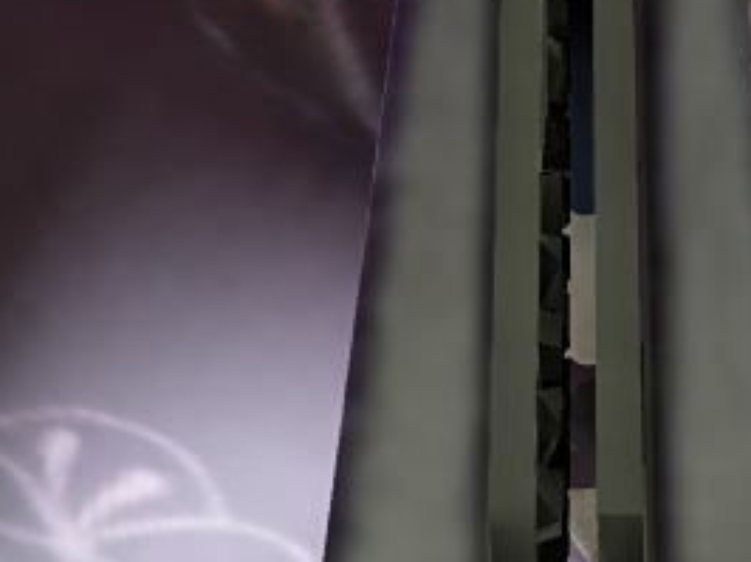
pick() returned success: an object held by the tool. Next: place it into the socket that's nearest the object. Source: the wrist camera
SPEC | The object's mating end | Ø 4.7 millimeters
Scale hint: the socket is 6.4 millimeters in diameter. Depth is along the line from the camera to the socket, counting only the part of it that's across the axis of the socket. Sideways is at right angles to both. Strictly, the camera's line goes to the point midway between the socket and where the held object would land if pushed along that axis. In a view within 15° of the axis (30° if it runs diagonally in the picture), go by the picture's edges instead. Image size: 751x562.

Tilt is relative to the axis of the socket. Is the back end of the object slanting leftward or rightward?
It slants rightward.
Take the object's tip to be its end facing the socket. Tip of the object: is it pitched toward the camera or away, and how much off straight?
Away, 10°
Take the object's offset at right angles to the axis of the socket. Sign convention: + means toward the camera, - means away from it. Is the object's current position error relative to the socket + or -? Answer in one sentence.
The error is -.
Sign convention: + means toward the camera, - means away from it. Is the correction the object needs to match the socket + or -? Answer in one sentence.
The correction is +.
